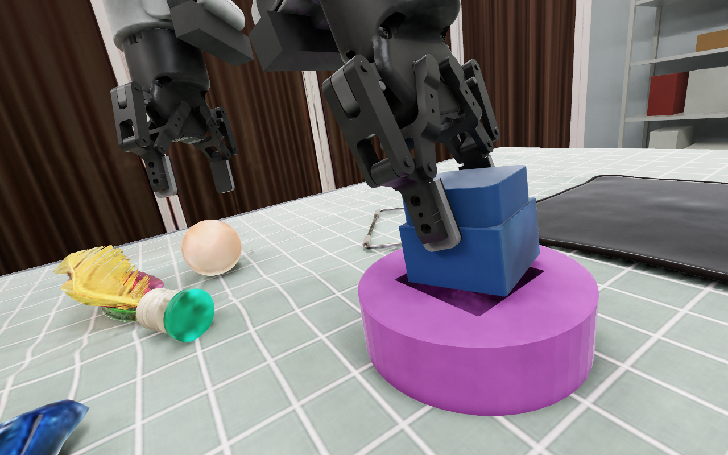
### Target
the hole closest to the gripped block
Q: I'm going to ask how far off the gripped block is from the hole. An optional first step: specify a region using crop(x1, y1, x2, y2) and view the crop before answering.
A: crop(340, 70, 610, 340)
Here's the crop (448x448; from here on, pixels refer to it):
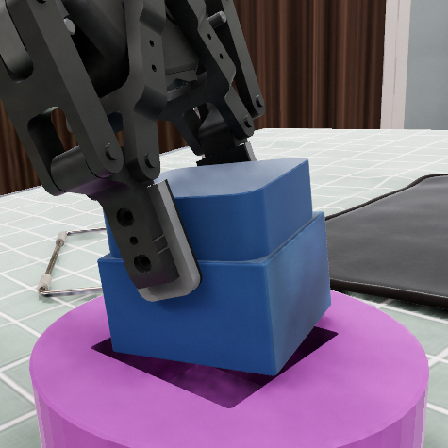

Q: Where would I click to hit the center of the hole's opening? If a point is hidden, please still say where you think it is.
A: [209, 340]

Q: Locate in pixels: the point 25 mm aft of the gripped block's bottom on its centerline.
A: [215, 267]

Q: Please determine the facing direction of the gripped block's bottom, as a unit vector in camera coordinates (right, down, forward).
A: [0.20, 0.95, 0.25]

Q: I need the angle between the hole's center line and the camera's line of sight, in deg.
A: 63

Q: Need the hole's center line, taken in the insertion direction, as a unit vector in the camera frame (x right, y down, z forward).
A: [0.14, 0.94, 0.31]

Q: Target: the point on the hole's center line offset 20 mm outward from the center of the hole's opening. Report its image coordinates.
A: [207, 293]

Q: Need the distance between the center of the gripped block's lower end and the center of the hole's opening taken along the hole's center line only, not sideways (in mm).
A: 3.3

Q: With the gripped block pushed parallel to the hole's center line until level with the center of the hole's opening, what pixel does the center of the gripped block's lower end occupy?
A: [223, 335]

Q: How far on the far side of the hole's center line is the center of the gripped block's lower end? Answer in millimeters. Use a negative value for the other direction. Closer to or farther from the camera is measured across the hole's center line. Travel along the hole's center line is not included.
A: +4.6

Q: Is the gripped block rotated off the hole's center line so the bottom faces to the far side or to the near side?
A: Near side

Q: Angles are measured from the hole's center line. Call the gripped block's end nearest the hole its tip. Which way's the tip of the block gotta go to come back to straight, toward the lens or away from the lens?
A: Away

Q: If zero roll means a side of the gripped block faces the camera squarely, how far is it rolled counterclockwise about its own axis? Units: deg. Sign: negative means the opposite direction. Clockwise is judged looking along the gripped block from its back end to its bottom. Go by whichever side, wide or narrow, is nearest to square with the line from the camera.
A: -26

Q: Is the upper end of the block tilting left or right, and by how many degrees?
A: Left, 4 degrees

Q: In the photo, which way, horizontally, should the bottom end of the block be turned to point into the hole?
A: Left

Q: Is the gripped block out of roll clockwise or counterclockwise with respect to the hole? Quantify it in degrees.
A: 13° counterclockwise
